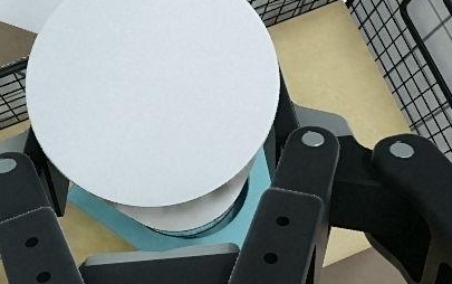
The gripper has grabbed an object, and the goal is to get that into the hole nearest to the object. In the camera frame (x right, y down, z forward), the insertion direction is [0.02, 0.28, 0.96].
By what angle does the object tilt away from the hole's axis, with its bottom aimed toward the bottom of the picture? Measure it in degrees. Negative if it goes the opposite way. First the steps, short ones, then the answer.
Bottom at (181, 176)
50 mm back along its center line: (176, 162)
If it were straight, that would be at (176, 157)
The difference has a component of 4.9 px toward the bottom of the picture
At about 2.29 px/mm, that's 4.9 / 2.29 = 2.1 mm
Its top leans asin(2.1 / 50) = 2° that way, so its bottom points toward the top of the picture
=> -2
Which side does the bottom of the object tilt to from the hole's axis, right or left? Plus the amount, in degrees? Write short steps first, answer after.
Bottom at (181, 176)
50 mm back along its center line: (176, 162)
If it were straight, that would be at (176, 157)
The difference has a component of 0.6 px right
At about 2.31 px/mm, that's 0.6 / 2.31 = 0.3 mm
Its top leans asin(0.3 / 50) = 0° that way
=> 0°
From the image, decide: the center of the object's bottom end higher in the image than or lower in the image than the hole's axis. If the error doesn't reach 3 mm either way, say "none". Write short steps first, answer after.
Bottom at (181, 176), hole at (189, 177)
Gap along the axis ≈ 10.5 mm
Pushed straight in, it lands at (182, 179)
Its miss has a component of 2.4 px toward the bottom of the picture
Scale that way ≈ 1.88 px/mm
Offset = 2.4 / 1.88 = 1.3 mm
=> none
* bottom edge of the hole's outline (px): (189, 239)
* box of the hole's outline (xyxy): [129, 118, 249, 238]
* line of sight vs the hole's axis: 9°
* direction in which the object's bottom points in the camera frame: [0.01, 0.24, 0.97]
